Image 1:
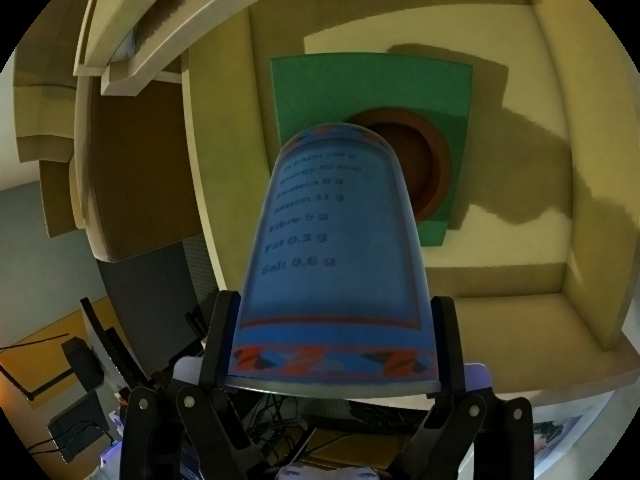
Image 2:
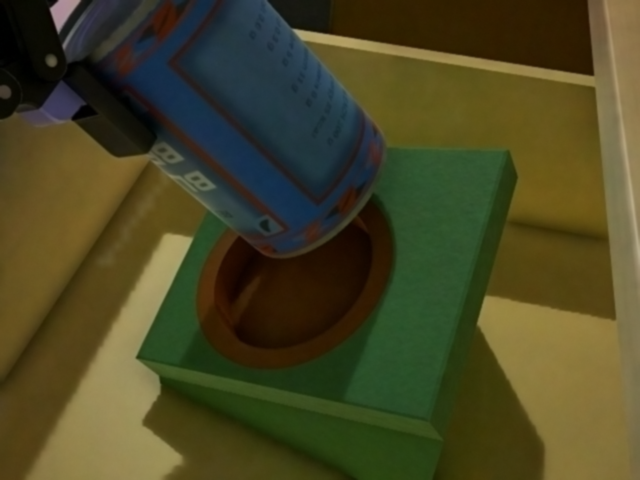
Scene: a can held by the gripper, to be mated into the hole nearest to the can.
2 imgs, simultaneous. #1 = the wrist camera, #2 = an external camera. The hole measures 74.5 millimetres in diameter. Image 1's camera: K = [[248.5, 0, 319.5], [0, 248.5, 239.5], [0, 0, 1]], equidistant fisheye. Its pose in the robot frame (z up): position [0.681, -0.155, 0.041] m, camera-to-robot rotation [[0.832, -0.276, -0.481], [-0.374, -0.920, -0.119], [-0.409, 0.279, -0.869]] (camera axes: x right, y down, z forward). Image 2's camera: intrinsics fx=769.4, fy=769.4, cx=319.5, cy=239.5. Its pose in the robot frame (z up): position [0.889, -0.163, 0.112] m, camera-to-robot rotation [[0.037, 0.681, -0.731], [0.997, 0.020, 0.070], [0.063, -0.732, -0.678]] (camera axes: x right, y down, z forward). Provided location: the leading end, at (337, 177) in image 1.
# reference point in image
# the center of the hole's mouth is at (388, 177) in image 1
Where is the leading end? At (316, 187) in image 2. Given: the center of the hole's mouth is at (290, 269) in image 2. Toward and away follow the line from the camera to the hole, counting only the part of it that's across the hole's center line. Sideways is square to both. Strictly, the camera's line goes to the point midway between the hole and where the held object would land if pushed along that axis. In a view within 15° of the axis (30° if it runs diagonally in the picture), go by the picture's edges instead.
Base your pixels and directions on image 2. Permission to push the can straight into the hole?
Not yet. Tilt the can's back end 10° to the right and 13° nearer to the camera, pivoting on its leading end. Shift the can 30.0 mm to the left and 15.8 mm nearer to the camera. Then push it straight in.
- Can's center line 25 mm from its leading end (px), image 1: (337, 208)
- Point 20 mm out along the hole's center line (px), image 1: (394, 191)
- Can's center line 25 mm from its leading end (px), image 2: (279, 151)
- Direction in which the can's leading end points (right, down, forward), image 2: [0.61, 0.56, 0.56]
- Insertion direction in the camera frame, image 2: [0.39, 0.54, 0.75]
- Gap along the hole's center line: 15.4 mm
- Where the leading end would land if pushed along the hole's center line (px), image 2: (329, 207)
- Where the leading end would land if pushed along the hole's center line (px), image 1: (337, 168)
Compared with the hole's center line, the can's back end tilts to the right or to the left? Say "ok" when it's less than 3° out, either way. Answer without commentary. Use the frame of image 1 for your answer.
Left
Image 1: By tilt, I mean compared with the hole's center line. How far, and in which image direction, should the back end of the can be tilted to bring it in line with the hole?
5° to the right
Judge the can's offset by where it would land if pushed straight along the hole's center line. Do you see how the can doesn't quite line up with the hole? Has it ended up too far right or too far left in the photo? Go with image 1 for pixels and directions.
It's ended up too far left.
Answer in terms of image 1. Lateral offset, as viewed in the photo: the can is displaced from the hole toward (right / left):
Left
